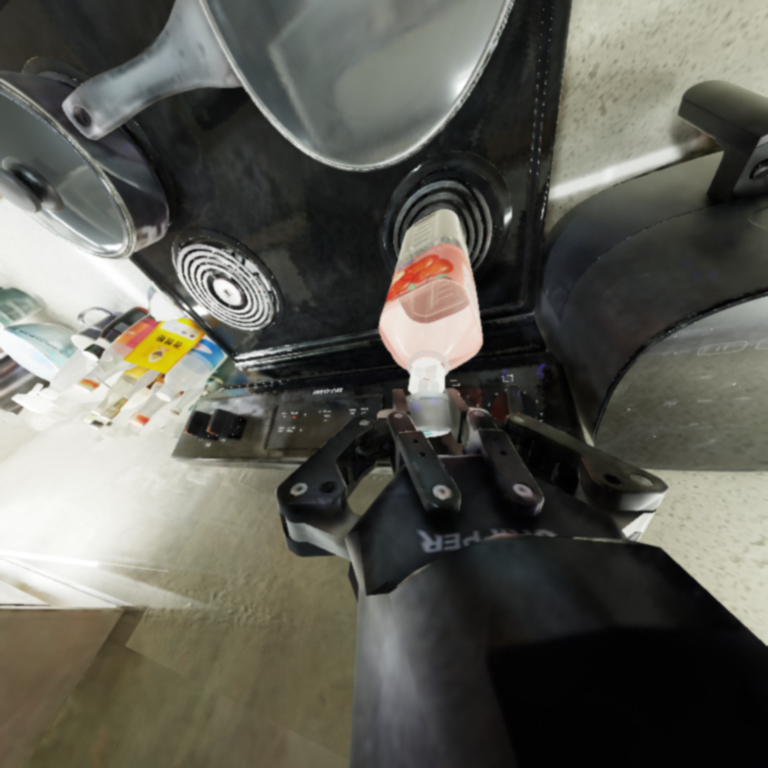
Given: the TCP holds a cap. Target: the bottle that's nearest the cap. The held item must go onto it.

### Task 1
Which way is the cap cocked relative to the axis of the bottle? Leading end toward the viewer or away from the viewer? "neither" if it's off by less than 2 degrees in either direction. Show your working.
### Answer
Leading end at [424, 399]
20 mm back along its center line: [428, 427]
If it were straight, that would be at [423, 424]
The difference has a component of 4.5 px away from the viewer
At about 0.81 px/mm, that's 4.5 / 0.81 = 5.6 mm
Its tail end leans asin(5.6 / 20) = 16° that way, so its leading end points toward the viewer
Answer: Toward
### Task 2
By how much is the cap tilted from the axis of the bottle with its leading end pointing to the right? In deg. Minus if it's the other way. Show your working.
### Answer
Leading end at [424, 399]
20 mm back along its center line: [428, 427]
If it were straight, that would be at [423, 424]
The difference has a component of 5.1 px to the right
At about 1.56 px/mm, that's 5.1 / 1.56 = 3.3 mm
Its tail end leans asin(3.3 / 20) = 9° that way, so its leading end points to the left
Answer: -9
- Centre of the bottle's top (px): [425, 389]
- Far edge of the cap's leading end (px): [423, 407]
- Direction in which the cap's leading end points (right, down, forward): [-0.03, -0.90, 0.43]
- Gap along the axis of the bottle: 9.4 mm
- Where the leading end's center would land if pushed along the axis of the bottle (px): [425, 389]
